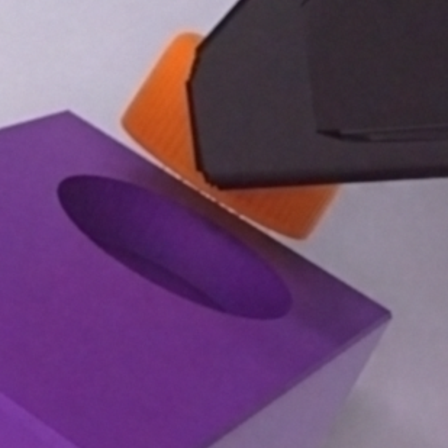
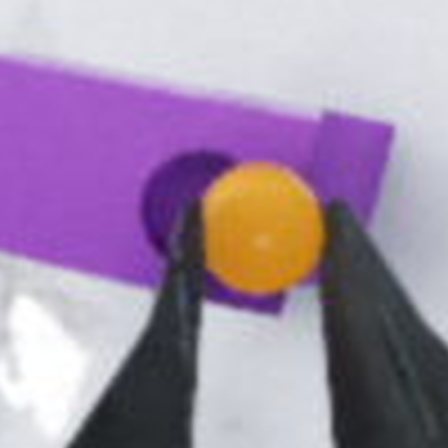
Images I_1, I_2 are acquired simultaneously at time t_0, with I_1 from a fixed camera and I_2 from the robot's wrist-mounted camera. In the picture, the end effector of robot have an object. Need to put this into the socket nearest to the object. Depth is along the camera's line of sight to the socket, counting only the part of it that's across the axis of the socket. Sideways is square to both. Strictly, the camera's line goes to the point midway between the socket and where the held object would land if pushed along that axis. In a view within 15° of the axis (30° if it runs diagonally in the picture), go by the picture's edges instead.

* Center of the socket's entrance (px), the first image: [174, 244]
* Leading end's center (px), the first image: [212, 179]
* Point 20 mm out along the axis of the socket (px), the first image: [271, 59]
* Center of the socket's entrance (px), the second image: [203, 213]
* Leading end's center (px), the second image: [258, 218]
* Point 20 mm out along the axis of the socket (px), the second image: [182, 242]
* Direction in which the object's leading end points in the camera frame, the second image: [0.01, -0.12, 0.99]
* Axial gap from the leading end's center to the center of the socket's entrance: 4.1 mm
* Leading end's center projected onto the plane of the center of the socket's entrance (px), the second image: [260, 213]
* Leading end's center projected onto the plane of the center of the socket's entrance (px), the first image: [193, 214]
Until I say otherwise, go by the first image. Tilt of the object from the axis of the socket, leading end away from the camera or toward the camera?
Toward
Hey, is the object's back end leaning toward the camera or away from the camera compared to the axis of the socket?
Away
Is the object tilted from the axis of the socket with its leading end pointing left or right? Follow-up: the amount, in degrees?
5° left
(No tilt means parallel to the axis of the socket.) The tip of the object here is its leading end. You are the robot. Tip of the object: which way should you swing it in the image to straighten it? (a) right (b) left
a
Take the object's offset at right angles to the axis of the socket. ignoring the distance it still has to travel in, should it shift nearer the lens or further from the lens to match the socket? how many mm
nearer the lens, 10.6 mm
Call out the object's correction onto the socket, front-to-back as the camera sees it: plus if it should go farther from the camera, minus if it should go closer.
-10.6 mm
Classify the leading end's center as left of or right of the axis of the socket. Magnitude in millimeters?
0.4 mm right
